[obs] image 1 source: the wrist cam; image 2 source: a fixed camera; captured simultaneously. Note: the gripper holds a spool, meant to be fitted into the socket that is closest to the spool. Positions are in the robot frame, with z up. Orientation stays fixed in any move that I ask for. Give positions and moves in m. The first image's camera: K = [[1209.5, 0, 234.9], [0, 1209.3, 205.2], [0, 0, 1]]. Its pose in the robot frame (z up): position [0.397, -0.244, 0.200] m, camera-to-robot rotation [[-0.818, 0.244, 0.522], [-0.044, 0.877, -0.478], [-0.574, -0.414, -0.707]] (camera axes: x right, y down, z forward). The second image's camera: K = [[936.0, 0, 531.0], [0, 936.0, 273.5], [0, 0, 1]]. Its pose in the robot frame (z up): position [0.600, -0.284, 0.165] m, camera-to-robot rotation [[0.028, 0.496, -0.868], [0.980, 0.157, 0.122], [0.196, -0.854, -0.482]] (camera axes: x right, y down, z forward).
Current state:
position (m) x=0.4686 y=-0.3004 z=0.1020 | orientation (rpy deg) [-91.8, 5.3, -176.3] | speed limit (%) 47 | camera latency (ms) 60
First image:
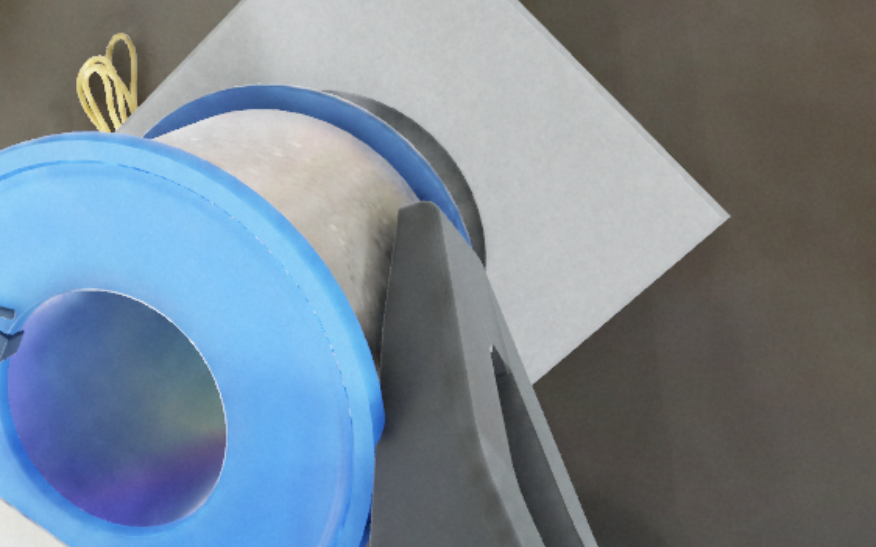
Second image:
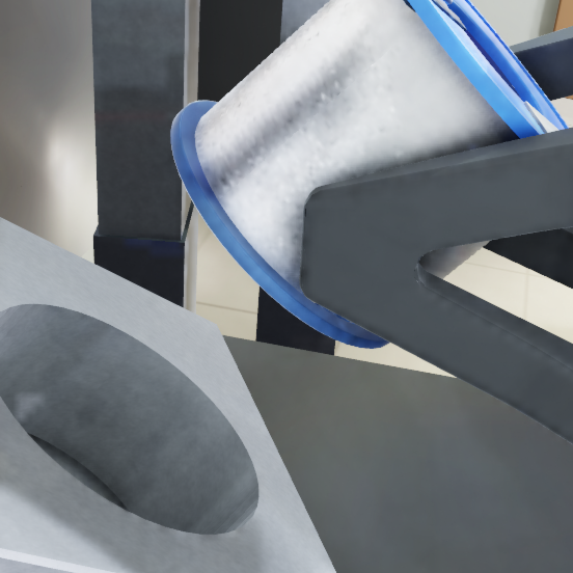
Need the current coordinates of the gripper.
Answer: x=0.4686 y=-0.3004 z=0.1020

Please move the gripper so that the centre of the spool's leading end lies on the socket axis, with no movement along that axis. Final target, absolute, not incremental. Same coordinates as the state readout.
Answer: x=0.4718 y=-0.2988 z=0.1020
